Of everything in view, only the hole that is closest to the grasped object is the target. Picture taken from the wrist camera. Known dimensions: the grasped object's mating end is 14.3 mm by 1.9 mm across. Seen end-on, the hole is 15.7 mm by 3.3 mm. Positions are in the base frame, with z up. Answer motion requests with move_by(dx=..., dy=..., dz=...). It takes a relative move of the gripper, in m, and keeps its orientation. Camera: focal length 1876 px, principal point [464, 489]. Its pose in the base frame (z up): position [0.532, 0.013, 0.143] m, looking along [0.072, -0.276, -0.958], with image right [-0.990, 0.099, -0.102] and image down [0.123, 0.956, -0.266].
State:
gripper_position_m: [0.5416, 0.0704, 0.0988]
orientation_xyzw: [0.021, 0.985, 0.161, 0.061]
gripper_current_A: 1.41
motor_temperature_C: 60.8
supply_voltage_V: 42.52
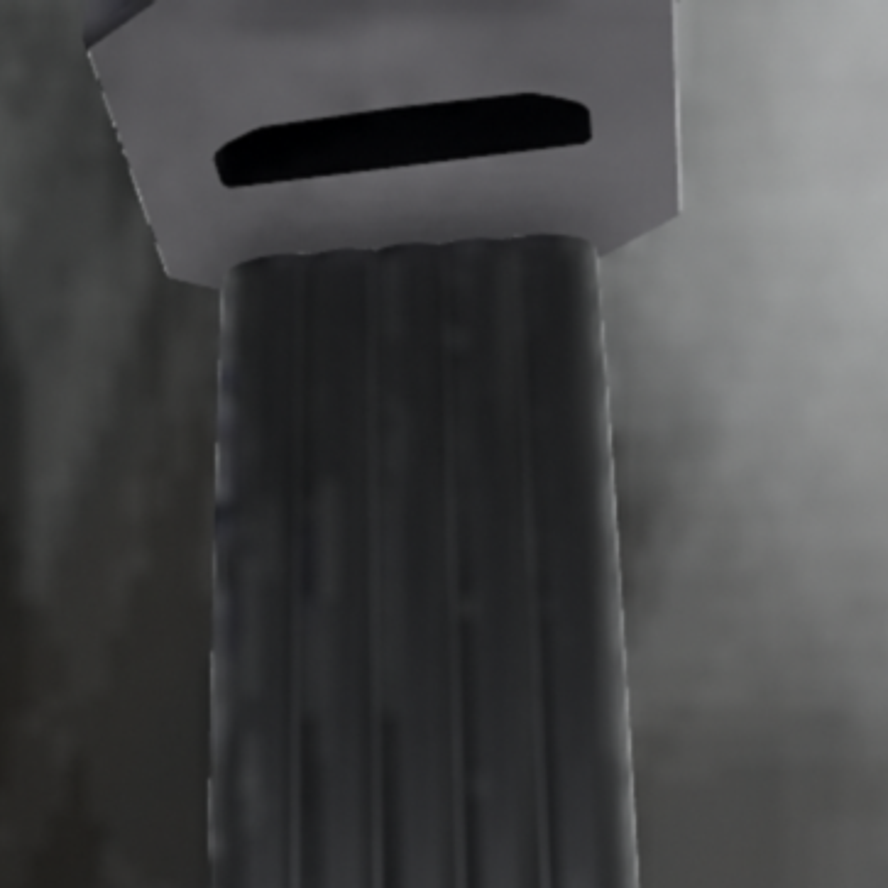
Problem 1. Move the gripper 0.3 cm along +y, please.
move_by(dx=0.0000, dy=0.0030, dz=0.0000)

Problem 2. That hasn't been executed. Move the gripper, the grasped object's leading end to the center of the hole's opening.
move_by(dx=0.0003, dy=-0.0067, dz=-0.0041)
